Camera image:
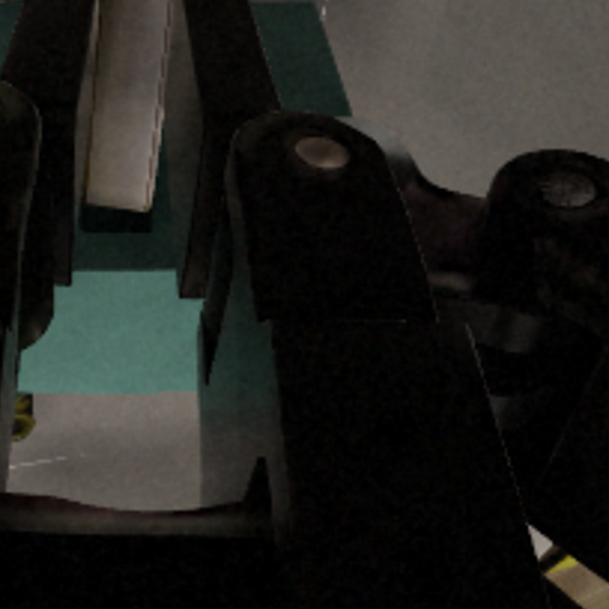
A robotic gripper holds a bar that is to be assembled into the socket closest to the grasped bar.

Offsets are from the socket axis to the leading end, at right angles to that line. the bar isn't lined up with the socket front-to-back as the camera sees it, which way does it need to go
back, away from the camera
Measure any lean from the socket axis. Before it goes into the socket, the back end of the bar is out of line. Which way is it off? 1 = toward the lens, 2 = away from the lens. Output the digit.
2
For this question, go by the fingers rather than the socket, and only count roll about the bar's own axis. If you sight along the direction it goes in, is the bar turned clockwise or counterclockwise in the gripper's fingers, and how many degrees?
Clockwise, 6 degrees
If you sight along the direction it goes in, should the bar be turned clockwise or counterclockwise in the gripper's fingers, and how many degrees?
Counterclockwise, 6 degrees
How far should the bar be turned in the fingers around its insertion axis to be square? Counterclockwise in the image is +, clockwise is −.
6°
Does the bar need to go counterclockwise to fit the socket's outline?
Yes
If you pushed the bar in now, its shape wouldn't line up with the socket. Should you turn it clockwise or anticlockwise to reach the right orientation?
Turn it anticlockwise.
